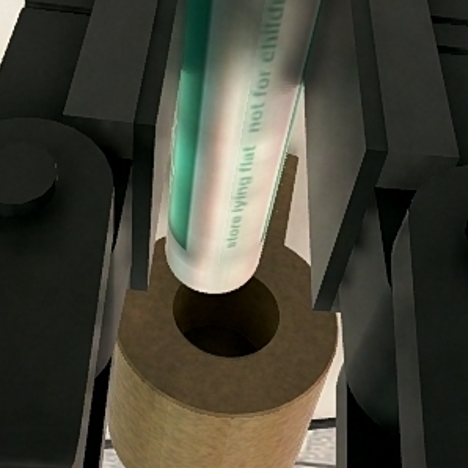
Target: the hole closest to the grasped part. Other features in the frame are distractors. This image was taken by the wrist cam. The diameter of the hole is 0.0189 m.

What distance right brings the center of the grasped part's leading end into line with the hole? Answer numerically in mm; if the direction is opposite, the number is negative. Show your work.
Leading end at (212, 253), hole at (226, 310)
Gap along the axis ≈ 17.3 mm
Pushed straight in, it lands at (201, 317)
Its miss has a component of 23.2 px left
Scale that way ≈ 5.74 px/mm
Offset = 23.2 / 5.74 = 4.0 mm
Answer: 4.0

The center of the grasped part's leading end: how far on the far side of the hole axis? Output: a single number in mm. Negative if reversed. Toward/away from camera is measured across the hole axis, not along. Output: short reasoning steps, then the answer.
Leading end at (212, 253), hole at (226, 310)
Gap along the axis ≈ 17.3 mm
Pushed straight in, it lands at (201, 317)
Its miss has a component of 12.4 px closer to the camera
Scale that way ≈ 4.76 px/mm
Offset = 12.4 / 4.76 = 2.6 mm
Answer: -2.6

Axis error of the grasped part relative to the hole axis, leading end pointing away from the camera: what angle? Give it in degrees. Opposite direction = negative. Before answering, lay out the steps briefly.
If it were straight, the grasped part would be seen about 40° from end-on
It's seen about 30° from end-on
Its back end leans 40 - 30 = 10° closer to the camera, so its leading end points farther from the camera
Answer: 10

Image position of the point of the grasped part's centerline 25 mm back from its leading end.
(226, 163)

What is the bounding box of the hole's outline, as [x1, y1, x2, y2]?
[172, 267, 279, 357]

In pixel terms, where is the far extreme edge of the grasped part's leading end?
(219, 214)

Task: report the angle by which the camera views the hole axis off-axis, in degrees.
36

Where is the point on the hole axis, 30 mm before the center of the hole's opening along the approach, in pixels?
(249, 192)

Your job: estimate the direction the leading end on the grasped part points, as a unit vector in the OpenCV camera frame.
[-0.07, 0.63, 0.77]

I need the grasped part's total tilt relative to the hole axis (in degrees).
10
